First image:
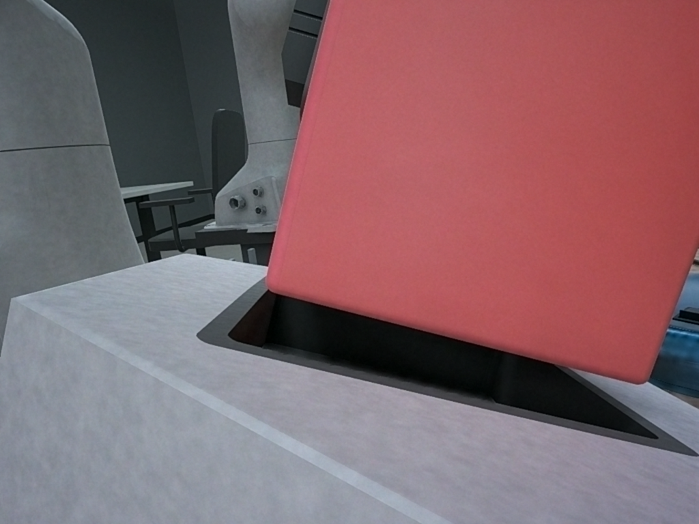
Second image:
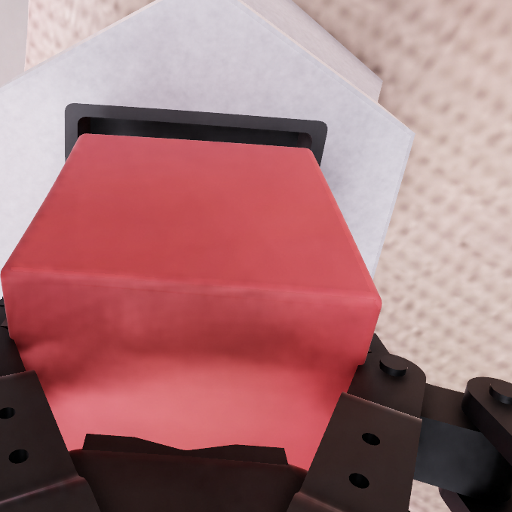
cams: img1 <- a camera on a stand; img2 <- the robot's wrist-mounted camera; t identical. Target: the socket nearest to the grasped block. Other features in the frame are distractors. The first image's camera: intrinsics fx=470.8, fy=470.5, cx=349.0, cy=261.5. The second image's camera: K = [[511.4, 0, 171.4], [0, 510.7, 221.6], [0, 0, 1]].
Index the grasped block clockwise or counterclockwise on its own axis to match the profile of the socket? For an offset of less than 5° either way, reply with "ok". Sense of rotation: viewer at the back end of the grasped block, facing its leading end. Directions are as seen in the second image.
ok
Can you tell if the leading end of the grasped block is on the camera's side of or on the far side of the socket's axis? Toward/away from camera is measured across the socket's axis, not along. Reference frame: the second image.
Camera's side
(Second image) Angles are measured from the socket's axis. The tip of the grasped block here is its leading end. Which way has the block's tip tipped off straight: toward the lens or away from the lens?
Toward the lens, by 3.5°.
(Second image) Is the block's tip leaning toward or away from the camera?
It's leaning toward the camera.
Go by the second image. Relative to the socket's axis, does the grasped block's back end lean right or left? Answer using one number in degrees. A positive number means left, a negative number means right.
-0.7
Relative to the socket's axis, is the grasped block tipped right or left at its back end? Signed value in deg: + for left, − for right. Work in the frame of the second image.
-0.7
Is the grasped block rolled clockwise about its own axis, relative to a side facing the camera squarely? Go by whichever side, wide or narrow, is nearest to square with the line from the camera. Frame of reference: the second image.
Yes
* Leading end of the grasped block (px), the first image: (424, 296)
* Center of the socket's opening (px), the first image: (412, 333)
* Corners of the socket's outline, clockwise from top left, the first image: (279, 276), (505, 331), (669, 443), (222, 339)
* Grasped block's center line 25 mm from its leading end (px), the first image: (453, 197)
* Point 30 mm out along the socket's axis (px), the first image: (444, 214)
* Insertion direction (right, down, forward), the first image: [-0.24, 0.97, 0.09]
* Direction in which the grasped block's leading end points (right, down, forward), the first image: [-0.26, 0.95, 0.15]
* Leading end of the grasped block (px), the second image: (186, 237)
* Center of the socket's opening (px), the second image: (184, 229)
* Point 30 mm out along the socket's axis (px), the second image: (181, 275)
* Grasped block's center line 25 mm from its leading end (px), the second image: (184, 283)
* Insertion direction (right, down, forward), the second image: [0.06, -0.46, 0.89]
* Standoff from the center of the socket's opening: 9 mm
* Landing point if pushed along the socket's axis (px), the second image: (187, 224)
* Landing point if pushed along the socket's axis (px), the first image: (414, 332)
